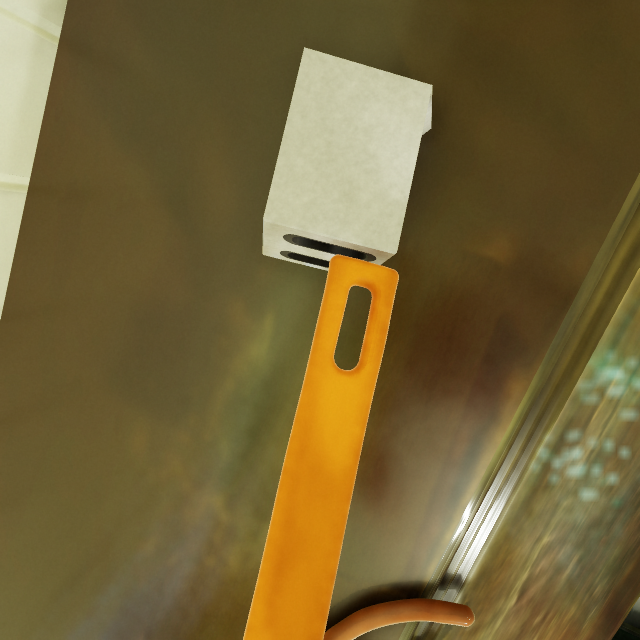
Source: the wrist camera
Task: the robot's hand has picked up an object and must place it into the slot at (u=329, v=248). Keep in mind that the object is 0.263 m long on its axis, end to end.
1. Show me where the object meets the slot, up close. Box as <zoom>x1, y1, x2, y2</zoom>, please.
<zoom>200, 210, 480, 490</zoom>
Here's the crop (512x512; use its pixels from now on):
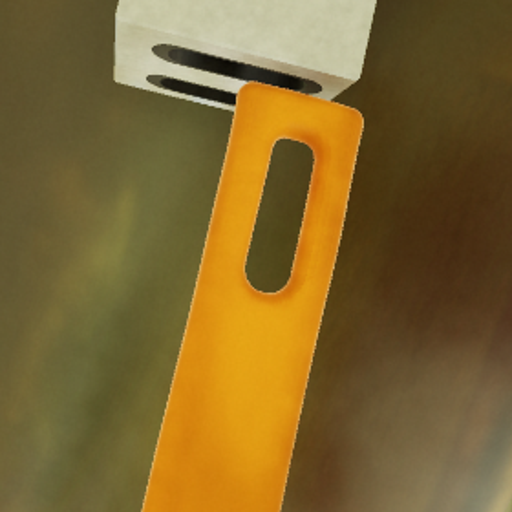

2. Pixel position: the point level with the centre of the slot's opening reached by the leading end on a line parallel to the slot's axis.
(308, 74)

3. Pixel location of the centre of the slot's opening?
(236, 70)

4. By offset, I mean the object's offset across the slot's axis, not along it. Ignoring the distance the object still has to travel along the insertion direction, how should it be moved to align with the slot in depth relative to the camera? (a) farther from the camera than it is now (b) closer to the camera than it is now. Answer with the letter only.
a

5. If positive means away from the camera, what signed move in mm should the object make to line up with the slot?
+8.1 mm

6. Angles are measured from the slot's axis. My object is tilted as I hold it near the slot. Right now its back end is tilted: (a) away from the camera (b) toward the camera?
b

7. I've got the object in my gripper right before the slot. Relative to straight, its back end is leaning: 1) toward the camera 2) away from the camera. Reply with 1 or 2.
1

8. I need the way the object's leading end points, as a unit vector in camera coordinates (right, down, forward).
[0.22, -0.95, 0.23]

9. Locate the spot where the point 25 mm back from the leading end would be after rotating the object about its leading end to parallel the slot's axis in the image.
(271, 243)

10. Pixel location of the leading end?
(303, 95)

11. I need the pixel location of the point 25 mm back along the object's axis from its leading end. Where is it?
(272, 241)
